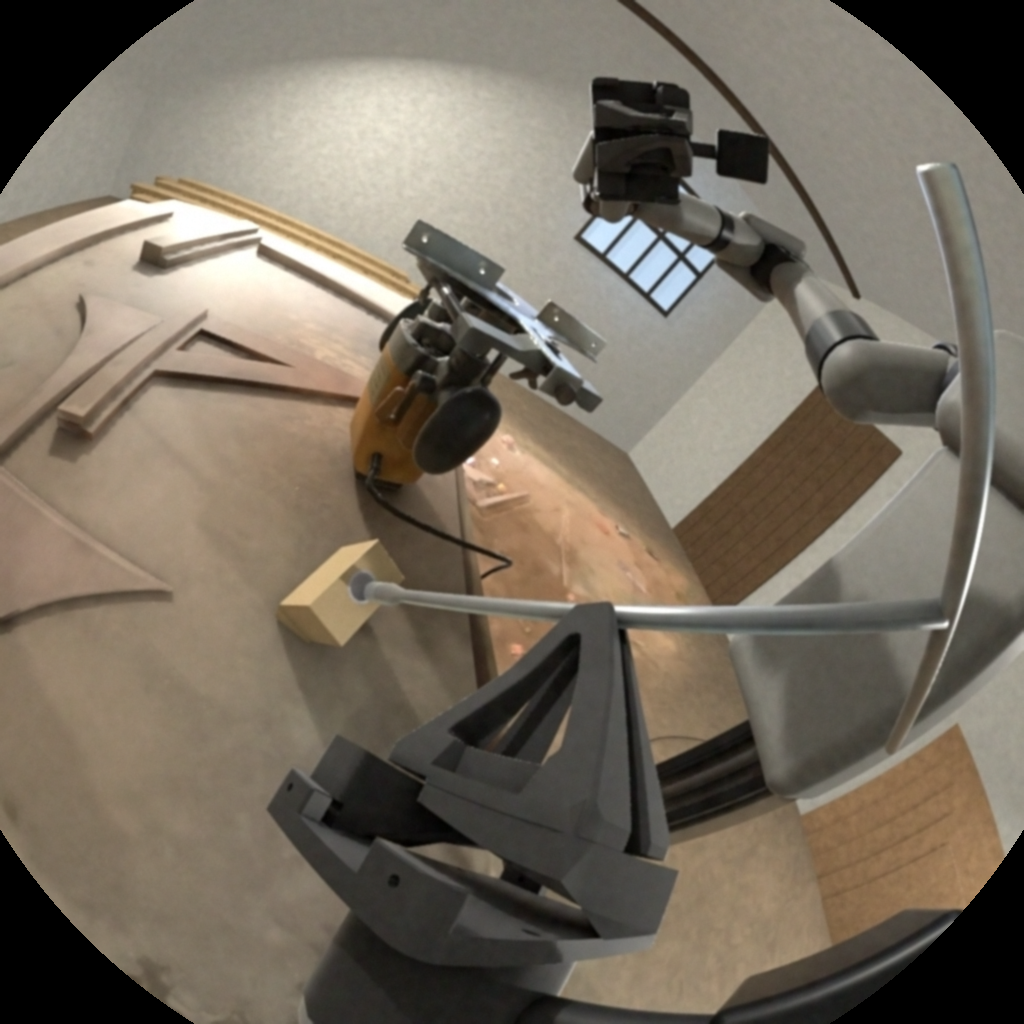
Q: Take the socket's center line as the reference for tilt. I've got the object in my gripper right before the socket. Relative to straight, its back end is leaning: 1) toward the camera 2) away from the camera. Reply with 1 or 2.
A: 1

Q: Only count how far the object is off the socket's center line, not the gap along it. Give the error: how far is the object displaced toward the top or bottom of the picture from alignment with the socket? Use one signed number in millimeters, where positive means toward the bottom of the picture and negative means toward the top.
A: +3.9 mm

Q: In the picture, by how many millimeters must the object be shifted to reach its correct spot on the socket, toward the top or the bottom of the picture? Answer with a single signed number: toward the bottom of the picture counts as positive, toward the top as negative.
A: -3.9 mm

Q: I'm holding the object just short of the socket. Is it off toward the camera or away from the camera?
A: It's off away from the camera.

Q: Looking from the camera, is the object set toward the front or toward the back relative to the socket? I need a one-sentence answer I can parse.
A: It is set toward the back.

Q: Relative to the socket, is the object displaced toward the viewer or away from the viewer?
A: Away from the viewer

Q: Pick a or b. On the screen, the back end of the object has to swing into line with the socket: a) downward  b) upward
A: b
